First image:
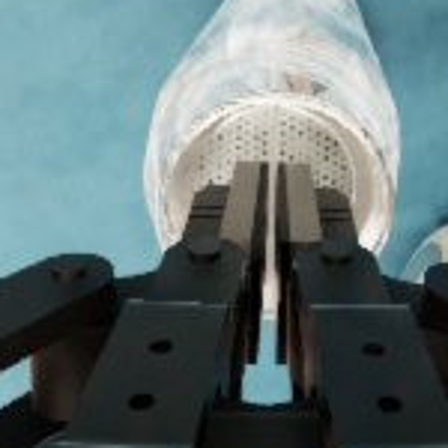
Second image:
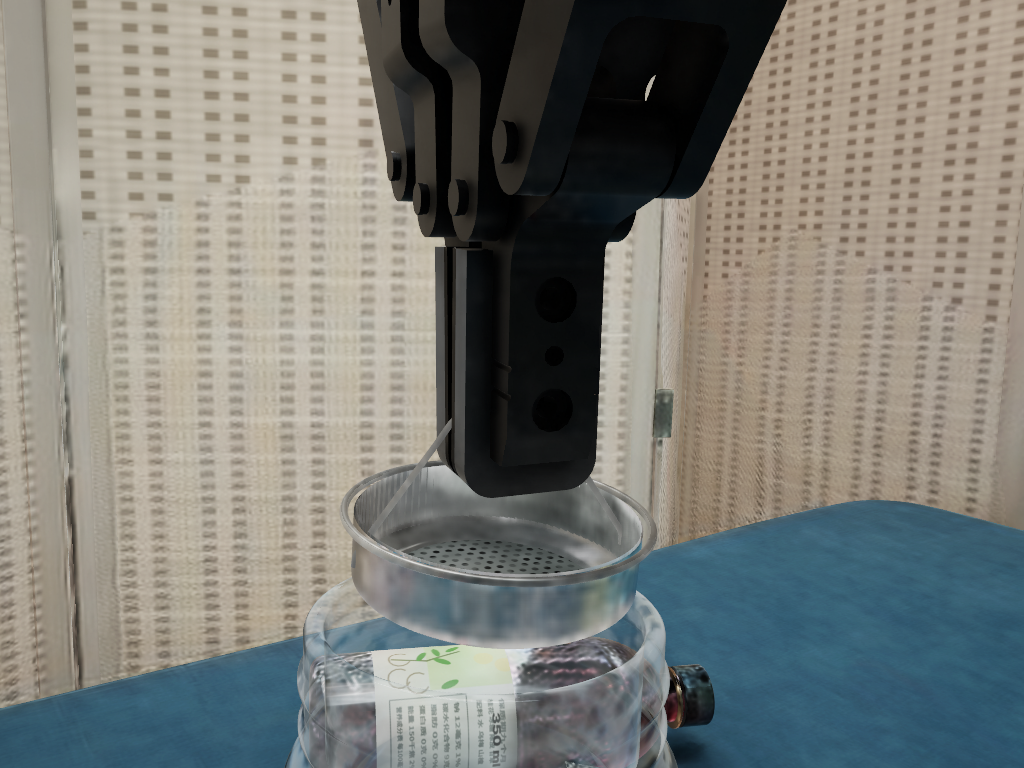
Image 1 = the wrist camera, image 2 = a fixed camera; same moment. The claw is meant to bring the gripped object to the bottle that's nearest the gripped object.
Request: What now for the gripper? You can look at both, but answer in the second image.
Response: Swing the gripped object's rear end 3 degrees left and 5 degrees away from the camera, pivoting on its leading end. Then guide it straight in.
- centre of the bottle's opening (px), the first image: [270, 182]
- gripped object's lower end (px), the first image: [272, 186]
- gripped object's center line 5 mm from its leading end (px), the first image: [273, 194]
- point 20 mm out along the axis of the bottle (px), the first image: [265, 218]
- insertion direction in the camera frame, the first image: [0.00, -0.22, 0.98]
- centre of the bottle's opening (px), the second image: [485, 611]
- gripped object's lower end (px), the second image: [493, 586]
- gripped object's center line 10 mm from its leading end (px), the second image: [497, 530]
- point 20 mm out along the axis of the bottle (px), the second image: [488, 495]
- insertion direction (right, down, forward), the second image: [-0.02, 0.99, 0.15]
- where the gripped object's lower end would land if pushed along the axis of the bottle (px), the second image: [492, 612]
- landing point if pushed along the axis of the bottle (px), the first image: [273, 179]
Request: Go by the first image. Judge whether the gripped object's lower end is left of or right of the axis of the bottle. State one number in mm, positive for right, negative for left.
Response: +0.6
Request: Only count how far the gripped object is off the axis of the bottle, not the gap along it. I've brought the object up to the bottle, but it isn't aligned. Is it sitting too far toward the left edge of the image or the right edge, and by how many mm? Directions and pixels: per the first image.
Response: The right edge, 0.6 mm
